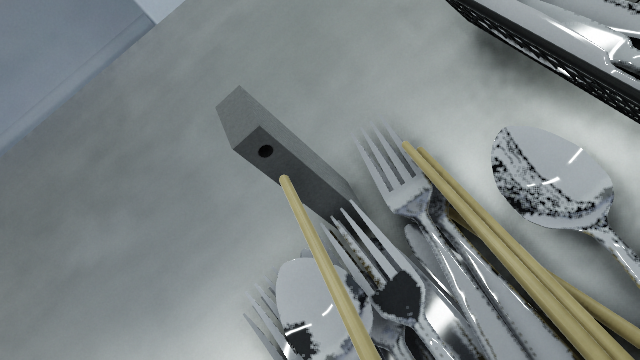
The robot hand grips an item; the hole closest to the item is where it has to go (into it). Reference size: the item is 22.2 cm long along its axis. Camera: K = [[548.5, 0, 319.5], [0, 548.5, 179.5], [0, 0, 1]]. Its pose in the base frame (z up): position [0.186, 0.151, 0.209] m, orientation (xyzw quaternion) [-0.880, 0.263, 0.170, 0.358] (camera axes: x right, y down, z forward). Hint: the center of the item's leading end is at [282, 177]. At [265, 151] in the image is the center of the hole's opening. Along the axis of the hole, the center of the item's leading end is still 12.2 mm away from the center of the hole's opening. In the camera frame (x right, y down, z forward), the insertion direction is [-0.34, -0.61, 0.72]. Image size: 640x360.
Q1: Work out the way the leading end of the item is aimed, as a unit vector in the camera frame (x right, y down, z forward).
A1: [-0.37, -0.68, 0.64]
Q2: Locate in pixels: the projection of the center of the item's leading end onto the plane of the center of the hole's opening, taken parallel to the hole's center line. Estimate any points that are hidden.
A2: [274, 159]
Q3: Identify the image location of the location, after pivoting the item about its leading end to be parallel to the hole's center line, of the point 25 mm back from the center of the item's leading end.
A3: [303, 218]
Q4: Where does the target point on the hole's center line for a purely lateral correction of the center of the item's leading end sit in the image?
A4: [274, 169]
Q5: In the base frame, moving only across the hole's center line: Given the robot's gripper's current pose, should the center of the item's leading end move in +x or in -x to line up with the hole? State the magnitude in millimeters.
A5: 0 mm
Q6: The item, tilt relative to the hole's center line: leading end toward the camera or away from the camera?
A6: Toward
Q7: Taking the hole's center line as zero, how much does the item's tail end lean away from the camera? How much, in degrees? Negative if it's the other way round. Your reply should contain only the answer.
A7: 6.4
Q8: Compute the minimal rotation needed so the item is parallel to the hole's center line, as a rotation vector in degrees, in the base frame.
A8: [-6, 0, 2]
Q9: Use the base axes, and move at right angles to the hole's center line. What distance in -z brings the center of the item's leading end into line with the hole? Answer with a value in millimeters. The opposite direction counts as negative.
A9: -6
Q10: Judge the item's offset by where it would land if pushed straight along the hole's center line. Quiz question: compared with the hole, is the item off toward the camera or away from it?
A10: Away from it
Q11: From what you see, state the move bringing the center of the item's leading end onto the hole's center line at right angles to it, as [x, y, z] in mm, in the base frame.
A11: [-0.2, 0.0, 5.9]
